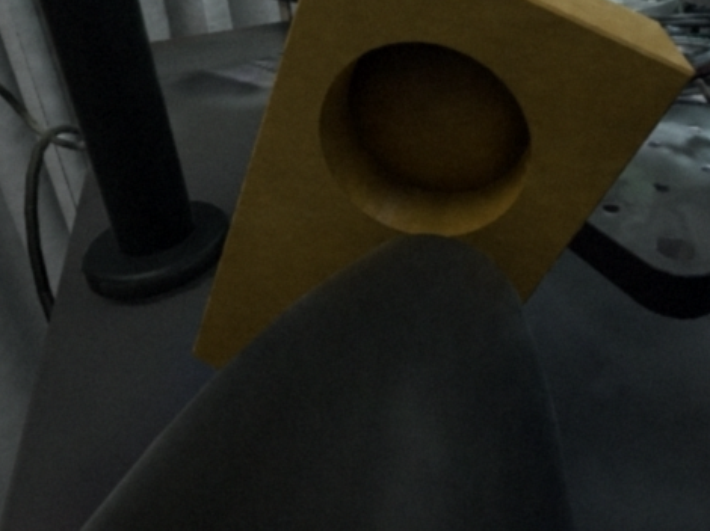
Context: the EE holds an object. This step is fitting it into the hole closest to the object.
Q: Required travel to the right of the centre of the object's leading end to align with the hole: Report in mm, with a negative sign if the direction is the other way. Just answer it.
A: -11
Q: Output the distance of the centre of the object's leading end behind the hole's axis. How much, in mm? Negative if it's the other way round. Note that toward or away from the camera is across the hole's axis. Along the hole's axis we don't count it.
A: 15
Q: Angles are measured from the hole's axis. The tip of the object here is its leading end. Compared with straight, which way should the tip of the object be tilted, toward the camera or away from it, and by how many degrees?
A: Toward the camera, 5°
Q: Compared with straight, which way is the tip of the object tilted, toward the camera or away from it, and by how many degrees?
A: Away from the camera, 5°
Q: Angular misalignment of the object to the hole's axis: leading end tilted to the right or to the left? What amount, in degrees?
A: right, 3 degrees
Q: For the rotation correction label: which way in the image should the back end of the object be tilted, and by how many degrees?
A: Right, 3°
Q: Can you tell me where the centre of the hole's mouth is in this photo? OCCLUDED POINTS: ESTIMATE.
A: (419, 146)
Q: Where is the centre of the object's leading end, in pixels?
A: (438, 304)
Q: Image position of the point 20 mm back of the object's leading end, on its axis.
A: (397, 419)
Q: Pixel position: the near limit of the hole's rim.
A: (451, 47)
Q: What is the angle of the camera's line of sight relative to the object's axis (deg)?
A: 40 degrees
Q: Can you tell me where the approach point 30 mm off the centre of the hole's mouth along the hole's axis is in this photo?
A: (357, 270)
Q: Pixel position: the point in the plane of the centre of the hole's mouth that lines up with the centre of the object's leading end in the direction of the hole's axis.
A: (455, 240)
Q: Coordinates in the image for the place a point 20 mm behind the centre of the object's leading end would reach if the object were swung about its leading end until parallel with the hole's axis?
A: (403, 434)
